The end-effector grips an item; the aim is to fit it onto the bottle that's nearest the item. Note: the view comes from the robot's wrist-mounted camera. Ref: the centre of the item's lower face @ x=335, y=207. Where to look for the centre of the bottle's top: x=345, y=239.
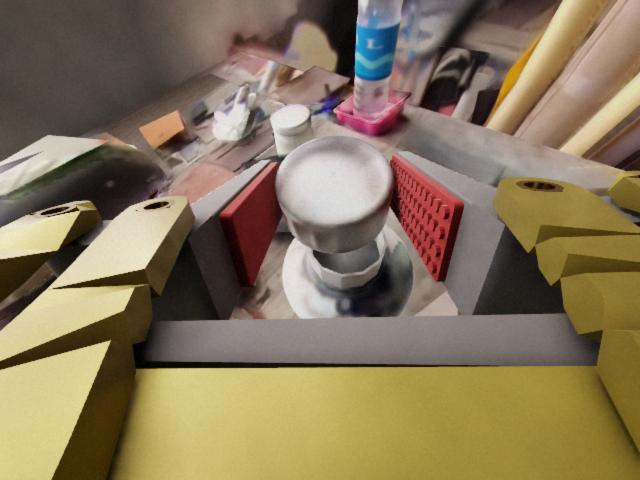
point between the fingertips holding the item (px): x=334, y=183
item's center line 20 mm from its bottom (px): x=334, y=178
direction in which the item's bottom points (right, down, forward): [0.08, 0.45, 0.89]
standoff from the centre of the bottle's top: 19.0 mm
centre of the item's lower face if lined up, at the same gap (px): x=346, y=217
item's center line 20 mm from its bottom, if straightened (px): x=333, y=175
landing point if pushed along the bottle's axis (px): x=336, y=229
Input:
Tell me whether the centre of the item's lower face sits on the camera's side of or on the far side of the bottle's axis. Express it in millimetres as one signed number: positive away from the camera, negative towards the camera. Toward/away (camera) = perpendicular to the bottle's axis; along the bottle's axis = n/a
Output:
6.3
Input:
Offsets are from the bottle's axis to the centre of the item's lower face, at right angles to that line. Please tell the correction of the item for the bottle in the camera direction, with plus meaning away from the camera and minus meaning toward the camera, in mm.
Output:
-6.3 mm
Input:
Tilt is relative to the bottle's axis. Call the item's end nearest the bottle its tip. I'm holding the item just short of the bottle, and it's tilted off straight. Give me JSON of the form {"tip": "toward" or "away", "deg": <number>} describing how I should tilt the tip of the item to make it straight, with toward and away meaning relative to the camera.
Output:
{"tip": "toward", "deg": 5}
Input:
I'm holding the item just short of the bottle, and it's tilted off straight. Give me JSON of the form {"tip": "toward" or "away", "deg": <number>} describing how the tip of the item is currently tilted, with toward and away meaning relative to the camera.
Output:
{"tip": "away", "deg": 5}
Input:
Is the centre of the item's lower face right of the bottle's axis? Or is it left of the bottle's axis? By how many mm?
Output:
left, 4.8 mm
